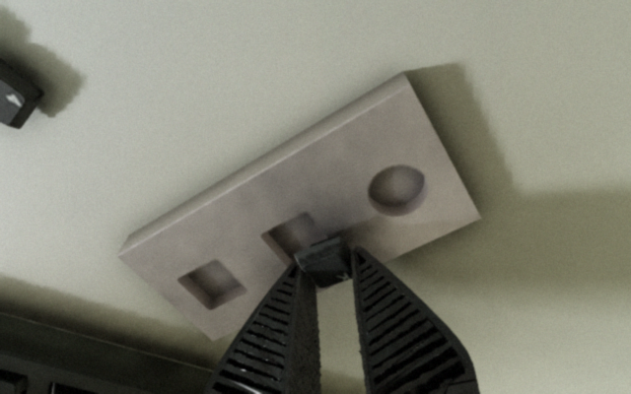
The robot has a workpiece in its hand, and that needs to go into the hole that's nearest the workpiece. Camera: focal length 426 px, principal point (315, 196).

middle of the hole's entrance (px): (298, 242)
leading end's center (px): (328, 249)
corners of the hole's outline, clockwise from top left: (259, 235), (306, 210), (336, 249), (290, 271)
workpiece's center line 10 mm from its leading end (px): (329, 271)
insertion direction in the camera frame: [0.01, -0.53, 0.85]
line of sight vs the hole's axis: 38°
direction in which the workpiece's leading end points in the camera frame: [0.01, -0.64, 0.77]
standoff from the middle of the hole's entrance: 3 mm
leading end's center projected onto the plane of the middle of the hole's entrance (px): (328, 243)
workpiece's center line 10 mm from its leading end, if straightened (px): (329, 268)
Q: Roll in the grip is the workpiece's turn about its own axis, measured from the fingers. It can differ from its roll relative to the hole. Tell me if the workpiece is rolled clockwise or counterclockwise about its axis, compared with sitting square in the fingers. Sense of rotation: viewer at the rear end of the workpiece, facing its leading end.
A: counterclockwise
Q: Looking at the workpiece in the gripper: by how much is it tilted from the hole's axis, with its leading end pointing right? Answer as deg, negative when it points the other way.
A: 0
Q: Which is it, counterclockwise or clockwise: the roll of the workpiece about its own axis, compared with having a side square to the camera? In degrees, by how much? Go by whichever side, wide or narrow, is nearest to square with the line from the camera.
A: 27° counterclockwise
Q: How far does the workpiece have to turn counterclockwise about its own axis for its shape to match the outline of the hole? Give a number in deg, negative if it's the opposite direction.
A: 4
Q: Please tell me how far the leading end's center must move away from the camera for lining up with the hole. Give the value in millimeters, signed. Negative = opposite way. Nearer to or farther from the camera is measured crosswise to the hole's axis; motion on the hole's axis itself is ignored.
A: 0
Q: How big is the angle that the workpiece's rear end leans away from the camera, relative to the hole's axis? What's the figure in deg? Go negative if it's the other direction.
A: 8
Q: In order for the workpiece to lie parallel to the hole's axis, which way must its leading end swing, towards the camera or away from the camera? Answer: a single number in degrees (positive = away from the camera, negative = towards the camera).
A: 8
